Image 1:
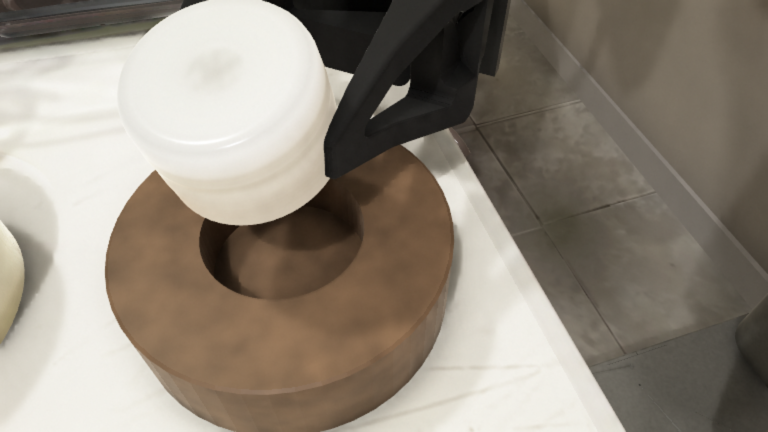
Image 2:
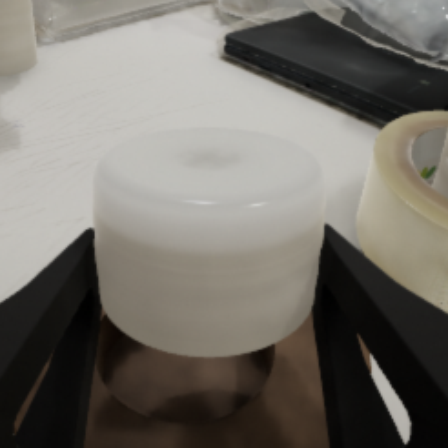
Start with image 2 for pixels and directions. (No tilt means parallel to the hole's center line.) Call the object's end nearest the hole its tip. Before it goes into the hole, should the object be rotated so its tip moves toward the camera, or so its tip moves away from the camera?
It should be rotated so its tip moves away from the camera.
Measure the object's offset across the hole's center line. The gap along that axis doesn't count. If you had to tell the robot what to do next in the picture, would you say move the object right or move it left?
I'd say move it left.
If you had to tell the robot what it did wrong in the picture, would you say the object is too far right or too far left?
I'd say it's too far right.
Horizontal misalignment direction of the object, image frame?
right
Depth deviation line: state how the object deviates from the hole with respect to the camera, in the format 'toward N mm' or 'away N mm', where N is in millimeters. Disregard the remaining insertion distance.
toward 3.9 mm
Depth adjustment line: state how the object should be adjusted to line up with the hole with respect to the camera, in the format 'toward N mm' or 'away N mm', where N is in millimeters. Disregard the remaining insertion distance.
away 3.9 mm
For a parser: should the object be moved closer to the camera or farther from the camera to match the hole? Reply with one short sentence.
It should be moved farther from the camera.
